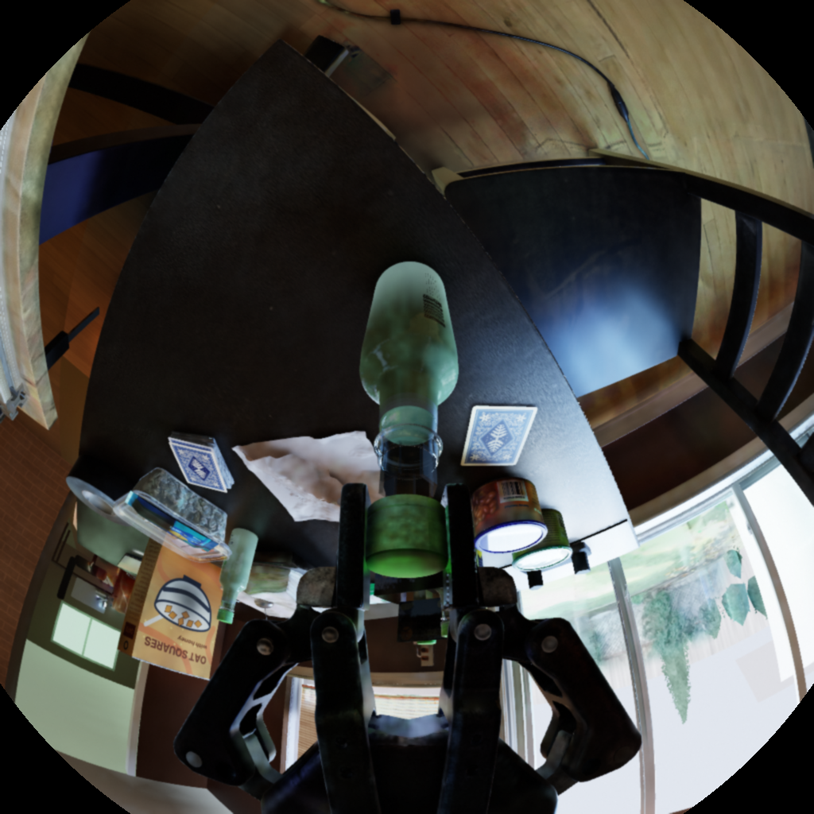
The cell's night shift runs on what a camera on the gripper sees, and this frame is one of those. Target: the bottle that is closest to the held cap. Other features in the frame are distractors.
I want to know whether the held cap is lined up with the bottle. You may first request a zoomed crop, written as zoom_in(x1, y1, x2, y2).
zoom_in(330, 450, 470, 590)
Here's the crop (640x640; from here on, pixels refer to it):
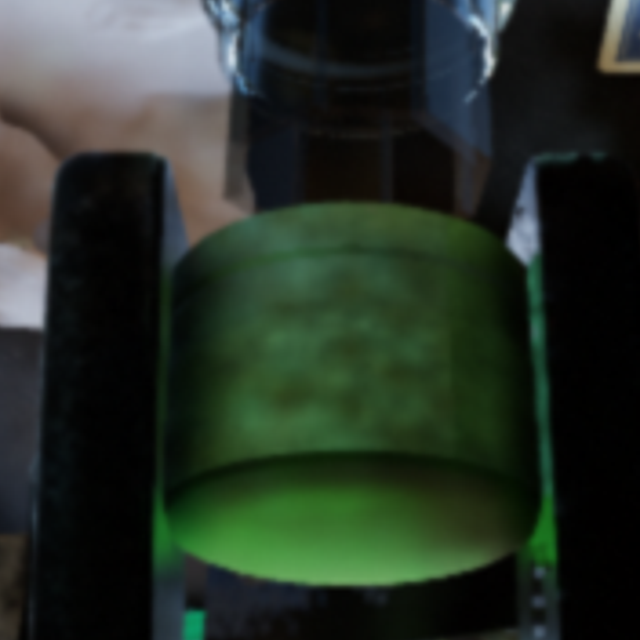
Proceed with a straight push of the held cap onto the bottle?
Yes. It's lined up and straight, so guide it straight on.
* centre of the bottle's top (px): (354, 181)
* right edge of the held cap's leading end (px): (532, 293)
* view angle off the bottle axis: 57°
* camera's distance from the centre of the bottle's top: 11.6 cm
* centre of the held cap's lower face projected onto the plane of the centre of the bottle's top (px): (352, 180)
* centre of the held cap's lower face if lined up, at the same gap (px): (353, 295)
